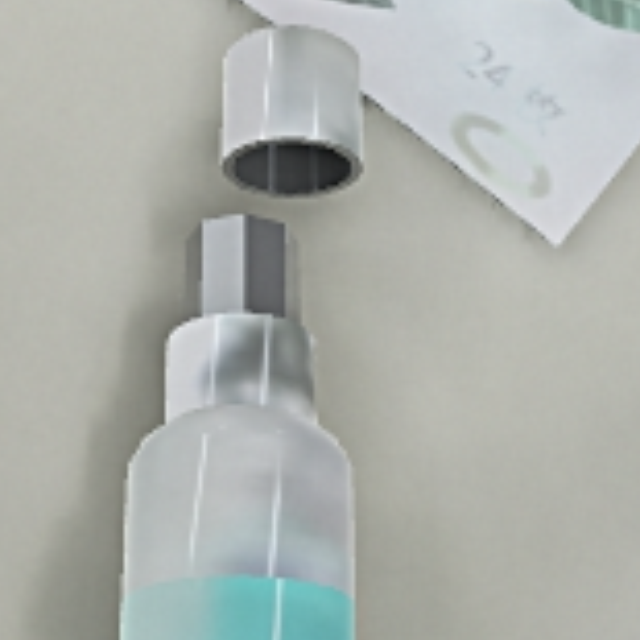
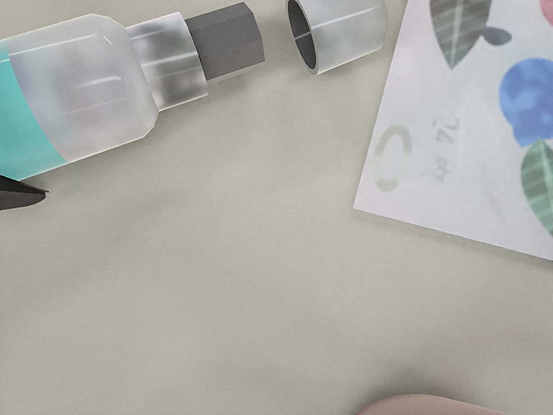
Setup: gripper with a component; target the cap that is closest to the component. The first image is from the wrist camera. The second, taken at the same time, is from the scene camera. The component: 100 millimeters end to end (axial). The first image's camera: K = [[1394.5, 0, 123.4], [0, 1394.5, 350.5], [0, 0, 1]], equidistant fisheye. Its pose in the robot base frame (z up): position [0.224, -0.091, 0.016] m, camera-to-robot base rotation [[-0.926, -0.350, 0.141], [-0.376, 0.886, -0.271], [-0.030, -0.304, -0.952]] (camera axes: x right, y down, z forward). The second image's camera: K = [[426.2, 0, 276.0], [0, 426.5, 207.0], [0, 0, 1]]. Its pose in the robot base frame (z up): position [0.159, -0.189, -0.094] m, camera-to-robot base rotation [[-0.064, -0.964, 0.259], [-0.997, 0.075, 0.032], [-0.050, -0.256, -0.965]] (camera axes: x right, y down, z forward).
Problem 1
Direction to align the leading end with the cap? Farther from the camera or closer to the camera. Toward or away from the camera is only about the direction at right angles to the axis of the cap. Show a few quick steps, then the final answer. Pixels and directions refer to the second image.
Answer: The second image: leading end at (252,35), cap at (301,35)
The first image: leading end at (242,242), cap at (292,168)
Let g be the gap along the axis, d the offset away from the second image's camera, and s the offset downward in the second image
s ≈ -5.1 mm
In the second image it looks 14.5 mm out along the axis: 0.97 g + 0.25 d = 14.5
In the first image it looks -8.7 mm across the axis (right is positive): -0.64 d + 0.77 s = -8.7
Solving: g = 13.0 mm, d = 7.5 mm
Answer: Closer
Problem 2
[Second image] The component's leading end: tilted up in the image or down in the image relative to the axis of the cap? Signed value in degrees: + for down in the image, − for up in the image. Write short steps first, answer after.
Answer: Leading end at (252,35)
50 mm back along its center line: (95,86)
If it were straight, that would be at (102,95)
The difference has a component of 10.6 px up in the image
At about 3.6 px/mm, that's 10.6 / 3.6 = 2.9 mm
Its tail end leans asin(2.9 / 50) = 3° that way, so its leading end points down in the image
Answer: +3
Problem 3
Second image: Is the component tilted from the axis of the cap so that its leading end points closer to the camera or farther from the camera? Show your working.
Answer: If it were straight, the component would be seen about 81° from end-on
It's seen about 76° from end-on
Its tail end leans 81 - 76 = 5° closer to the camera, so its leading end points farther from the camera
Answer: Farther
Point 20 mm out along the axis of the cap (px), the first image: (291,274)
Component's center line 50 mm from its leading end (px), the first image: (239,516)
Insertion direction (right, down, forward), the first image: [0.05, -0.95, 0.30]
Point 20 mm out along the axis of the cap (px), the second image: (240,59)
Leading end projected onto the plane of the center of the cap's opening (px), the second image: (290,20)
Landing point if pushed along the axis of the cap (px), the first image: (243,174)
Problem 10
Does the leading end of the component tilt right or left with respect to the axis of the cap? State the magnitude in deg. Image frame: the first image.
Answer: Left, 1°
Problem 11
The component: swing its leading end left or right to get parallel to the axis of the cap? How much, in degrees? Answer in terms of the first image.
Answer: Right, 1°
